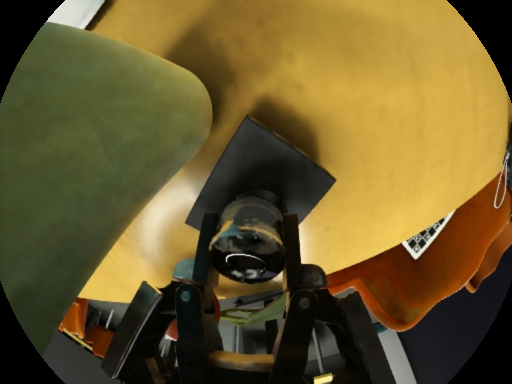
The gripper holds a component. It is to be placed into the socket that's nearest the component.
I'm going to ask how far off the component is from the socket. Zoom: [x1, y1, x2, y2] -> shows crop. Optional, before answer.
[190, 140, 340, 290]
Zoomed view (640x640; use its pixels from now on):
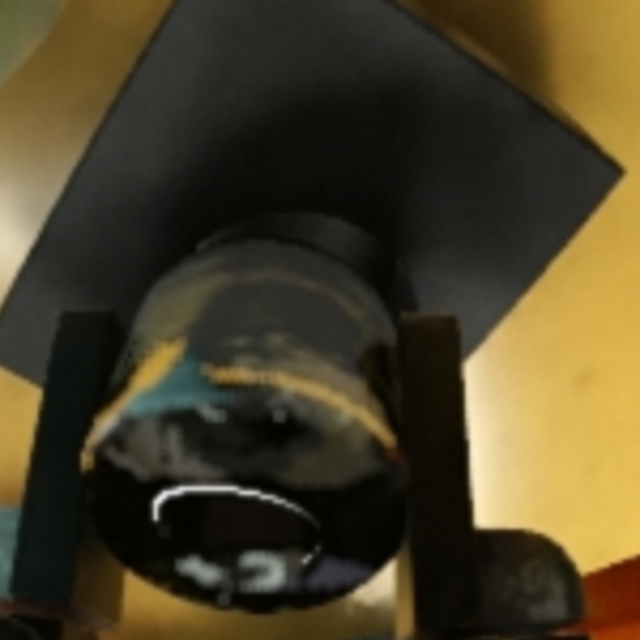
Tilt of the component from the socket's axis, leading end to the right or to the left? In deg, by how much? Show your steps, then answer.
Leading end at (266, 348)
30 mm back along its center line: (249, 499)
If it were straight, that would be at (268, 501)
The difference has a component of 18.6 px to the left
At about 8.94 px/mm, that's 18.6 / 8.94 = 2.1 mm
Its back end leans asin(2.1 / 30) = 4° that way, so its leading end points to the right
Final answer: 4° right
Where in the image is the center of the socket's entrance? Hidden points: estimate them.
(291, 329)
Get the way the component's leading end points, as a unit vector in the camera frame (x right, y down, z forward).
[0.05, -0.44, 0.90]
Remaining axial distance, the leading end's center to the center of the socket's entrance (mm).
4.8 mm
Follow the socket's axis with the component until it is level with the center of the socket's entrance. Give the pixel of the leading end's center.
(265, 329)
